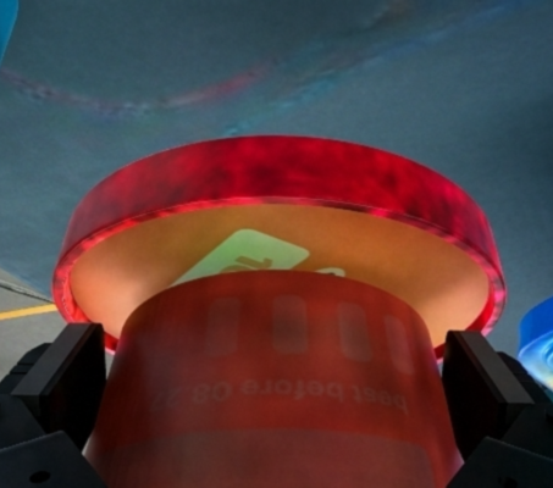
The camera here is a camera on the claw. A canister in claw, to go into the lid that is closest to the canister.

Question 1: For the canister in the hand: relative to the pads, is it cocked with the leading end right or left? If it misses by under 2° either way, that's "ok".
ok
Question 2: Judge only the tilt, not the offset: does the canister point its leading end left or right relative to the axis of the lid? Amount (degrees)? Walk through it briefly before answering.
Leading end at (276, 346)
30 mm back along its center line: (275, 456)
If it were straight, that would be at (273, 458)
The difference has a component of 1.5 px right
At about 3.99 px/mm, that's 1.5 / 3.99 = 0.4 mm
Its tail end leans asin(0.4 / 30) = 1° that way, so its leading end points left
So: 1° left
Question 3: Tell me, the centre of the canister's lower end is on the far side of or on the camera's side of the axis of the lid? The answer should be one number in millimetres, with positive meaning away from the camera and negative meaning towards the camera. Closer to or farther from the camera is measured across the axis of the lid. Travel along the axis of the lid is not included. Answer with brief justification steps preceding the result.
Leading end at (276, 346), lid at (280, 321)
Gap along the axis ≈ 3.2 mm
Pushed straight in, it lands at (276, 335)
Its miss has a component of 14.4 px away from the camera
Scale that way ≈ 1.45 px/mm
Offset = 14.4 / 1.45 = 9.9 mm
So: 9.9
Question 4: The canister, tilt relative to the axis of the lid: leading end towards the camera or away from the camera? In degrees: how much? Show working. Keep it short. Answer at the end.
If it were straight, the canister would be seen about 69° from end-on
It's seen about 65° from end-on
Its tail end leans 69 - 65 = 4° towards the camera, so its leading end points away from the camera
So: 4° away
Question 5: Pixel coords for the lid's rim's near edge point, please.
(283, 204)
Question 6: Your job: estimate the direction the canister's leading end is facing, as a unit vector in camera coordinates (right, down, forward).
[-0.01, -0.83, 0.56]
